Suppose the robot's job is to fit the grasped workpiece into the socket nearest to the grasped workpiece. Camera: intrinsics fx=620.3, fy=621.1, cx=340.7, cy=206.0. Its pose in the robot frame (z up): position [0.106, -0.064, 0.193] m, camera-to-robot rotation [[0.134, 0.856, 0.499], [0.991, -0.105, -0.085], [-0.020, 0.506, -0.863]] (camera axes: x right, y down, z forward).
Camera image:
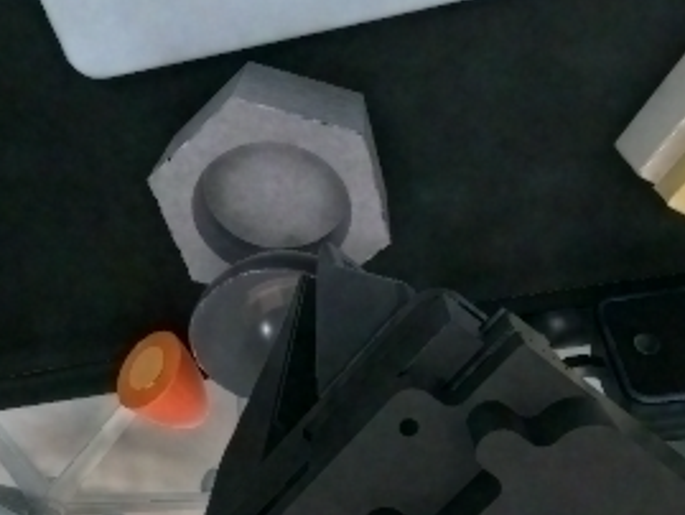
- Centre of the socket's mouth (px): [271, 213]
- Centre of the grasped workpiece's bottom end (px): [292, 282]
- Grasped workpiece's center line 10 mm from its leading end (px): [289, 304]
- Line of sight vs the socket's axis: 32 degrees
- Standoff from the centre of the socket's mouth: 8 mm
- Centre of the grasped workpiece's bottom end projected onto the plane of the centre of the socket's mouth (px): [294, 267]
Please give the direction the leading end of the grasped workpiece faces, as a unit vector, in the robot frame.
[-0.03, 0.01, -1.00]
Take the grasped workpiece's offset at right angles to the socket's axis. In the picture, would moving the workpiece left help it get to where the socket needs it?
Yes
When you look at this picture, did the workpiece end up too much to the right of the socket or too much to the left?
right
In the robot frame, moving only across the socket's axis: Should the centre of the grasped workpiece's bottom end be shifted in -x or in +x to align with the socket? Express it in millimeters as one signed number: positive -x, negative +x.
21
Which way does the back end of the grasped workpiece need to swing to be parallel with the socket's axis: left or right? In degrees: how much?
0 degrees
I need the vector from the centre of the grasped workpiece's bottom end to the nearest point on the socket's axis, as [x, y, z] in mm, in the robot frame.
[-20.9, -3.4, 0.0]
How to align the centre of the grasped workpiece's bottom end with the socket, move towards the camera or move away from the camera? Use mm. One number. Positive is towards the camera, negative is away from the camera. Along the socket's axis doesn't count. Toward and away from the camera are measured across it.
19
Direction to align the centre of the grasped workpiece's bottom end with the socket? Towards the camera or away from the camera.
Towards
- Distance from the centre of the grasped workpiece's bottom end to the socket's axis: 21 mm
